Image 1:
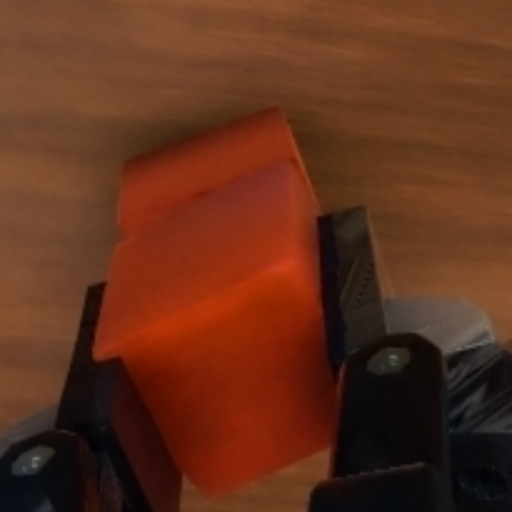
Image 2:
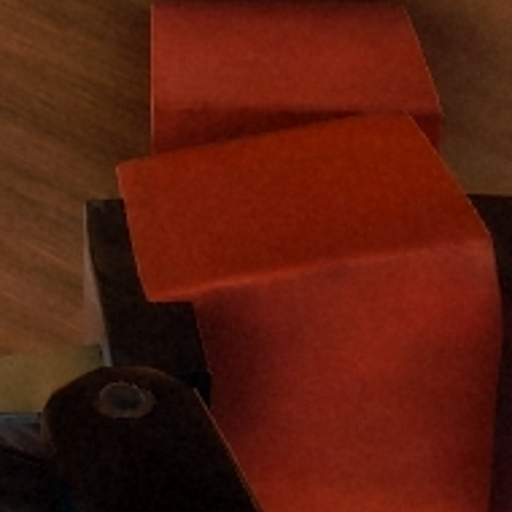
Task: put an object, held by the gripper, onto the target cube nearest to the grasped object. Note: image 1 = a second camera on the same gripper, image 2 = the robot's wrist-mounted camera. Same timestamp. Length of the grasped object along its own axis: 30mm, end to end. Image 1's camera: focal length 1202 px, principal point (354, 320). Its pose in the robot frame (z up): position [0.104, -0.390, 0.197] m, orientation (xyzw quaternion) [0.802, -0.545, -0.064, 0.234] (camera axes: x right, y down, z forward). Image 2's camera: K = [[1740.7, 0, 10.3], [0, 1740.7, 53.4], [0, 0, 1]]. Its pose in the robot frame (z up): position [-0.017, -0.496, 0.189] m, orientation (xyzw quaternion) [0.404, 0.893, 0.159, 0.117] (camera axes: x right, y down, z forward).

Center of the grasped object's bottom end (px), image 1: (248, 273)
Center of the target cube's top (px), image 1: (241, 274)
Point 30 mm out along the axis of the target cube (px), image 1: (257, 368)
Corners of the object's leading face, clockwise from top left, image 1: (112, 243), (287, 154), (377, 302), (213, 380)
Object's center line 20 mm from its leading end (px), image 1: (248, 347)
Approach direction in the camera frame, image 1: [-0.15, -0.45, 0.88]
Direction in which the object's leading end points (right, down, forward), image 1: [-0.08, -0.54, 0.84]
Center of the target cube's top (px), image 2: (291, 240)
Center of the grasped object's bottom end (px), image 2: (279, 262)
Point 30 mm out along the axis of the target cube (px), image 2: (315, 406)
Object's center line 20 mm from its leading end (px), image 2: (317, 356)
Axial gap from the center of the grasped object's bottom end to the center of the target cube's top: 2.8 mm
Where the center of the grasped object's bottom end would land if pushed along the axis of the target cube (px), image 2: (278, 248)
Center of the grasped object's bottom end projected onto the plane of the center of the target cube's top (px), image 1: (247, 266)

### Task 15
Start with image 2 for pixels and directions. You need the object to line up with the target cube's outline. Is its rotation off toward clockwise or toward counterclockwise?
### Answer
It's off toward counterclockwise.

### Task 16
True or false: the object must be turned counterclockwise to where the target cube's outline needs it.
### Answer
False

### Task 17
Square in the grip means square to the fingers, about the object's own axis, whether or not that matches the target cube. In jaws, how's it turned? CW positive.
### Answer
-11°

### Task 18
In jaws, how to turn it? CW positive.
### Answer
+11°

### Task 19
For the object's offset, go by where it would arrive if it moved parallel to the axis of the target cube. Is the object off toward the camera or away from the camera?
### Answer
away from the camera

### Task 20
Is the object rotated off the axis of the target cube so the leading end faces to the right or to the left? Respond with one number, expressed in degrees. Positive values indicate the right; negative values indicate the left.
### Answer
-7

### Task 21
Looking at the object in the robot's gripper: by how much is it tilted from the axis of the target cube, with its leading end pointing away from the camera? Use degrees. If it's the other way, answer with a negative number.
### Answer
3

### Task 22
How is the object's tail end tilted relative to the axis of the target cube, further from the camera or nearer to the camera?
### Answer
Nearer

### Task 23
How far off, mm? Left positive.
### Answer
1.4 mm

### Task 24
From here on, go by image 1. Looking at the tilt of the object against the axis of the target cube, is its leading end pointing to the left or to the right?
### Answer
Right

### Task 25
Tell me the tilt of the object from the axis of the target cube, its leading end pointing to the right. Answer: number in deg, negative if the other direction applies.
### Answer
5
